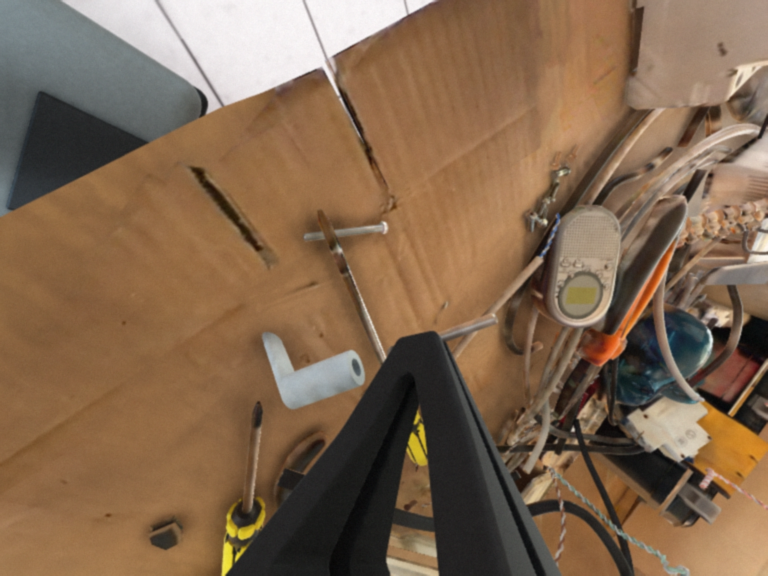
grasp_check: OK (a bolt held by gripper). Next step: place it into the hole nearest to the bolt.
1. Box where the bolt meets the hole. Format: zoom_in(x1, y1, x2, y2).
zoom_in(320, 270, 490, 440)
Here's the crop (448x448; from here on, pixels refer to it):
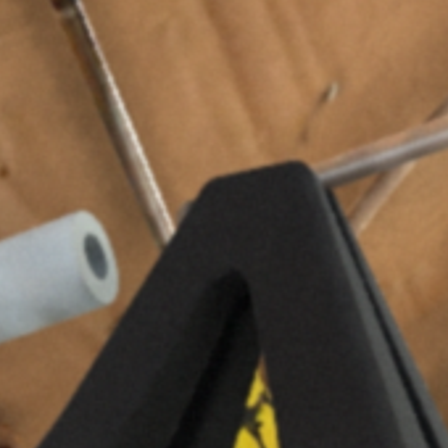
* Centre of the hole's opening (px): (96, 256)
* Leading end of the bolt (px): (181, 227)
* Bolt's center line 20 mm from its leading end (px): (318, 177)
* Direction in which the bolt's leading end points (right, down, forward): [-0.81, 0.41, 0.42]
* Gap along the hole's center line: 12.7 mm
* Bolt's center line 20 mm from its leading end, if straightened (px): (325, 174)
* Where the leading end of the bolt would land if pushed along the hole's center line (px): (96, 259)

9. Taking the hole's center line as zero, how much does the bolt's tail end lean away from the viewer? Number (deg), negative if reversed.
-13.3
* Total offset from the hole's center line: 0.4 mm
